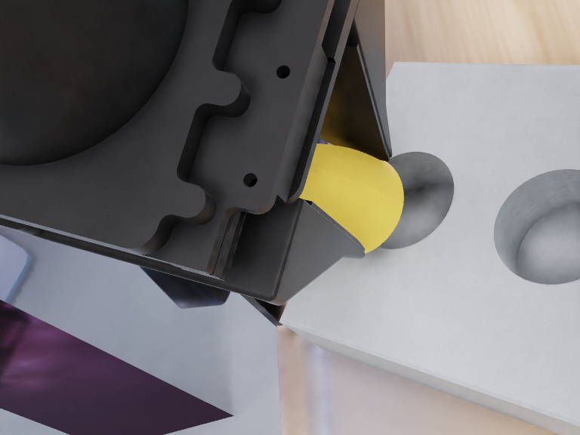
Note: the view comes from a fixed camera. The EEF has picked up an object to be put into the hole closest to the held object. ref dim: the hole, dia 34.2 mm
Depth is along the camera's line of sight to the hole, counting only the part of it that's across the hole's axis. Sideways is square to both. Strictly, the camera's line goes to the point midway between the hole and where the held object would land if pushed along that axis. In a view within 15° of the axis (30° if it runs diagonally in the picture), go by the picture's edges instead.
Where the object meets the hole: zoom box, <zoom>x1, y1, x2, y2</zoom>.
<zoom>190, 40, 480, 330</zoom>
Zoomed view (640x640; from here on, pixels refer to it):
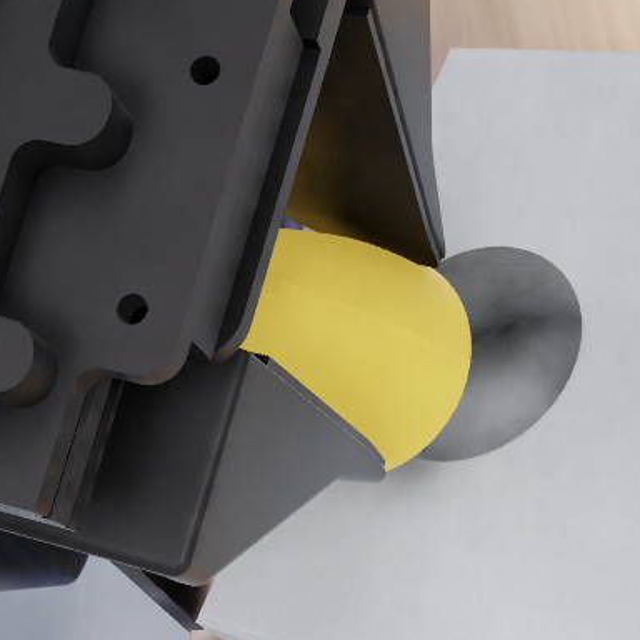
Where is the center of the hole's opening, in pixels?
[467, 351]
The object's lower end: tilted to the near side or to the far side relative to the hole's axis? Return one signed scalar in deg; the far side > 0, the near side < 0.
7.3
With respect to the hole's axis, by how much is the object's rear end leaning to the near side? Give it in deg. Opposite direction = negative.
7.3
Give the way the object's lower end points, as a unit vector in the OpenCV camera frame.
[0.56, 0.28, 0.78]
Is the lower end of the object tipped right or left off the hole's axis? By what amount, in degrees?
Right, 6.8°
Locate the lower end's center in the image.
[367, 366]
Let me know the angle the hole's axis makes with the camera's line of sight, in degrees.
39.2°
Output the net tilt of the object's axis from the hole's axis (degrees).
10.0°
